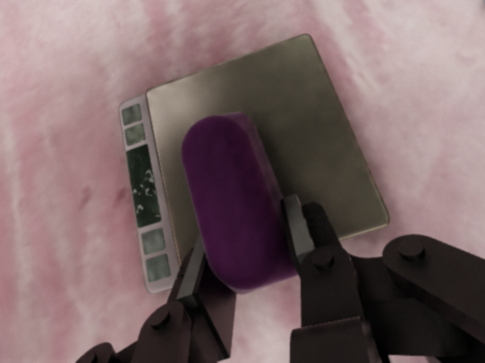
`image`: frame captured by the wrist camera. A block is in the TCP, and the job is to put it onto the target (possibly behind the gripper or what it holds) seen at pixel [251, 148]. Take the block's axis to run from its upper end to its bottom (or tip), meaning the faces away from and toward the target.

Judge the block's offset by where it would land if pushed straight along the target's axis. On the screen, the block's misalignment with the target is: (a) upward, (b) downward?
(b) downward
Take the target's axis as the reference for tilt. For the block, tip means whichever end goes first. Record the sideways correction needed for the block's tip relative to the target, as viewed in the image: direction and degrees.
Left, 4°
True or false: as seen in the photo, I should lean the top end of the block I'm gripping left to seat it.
False
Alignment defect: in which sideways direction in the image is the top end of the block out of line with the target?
Left
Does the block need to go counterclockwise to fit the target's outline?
No
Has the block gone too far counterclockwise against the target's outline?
Yes
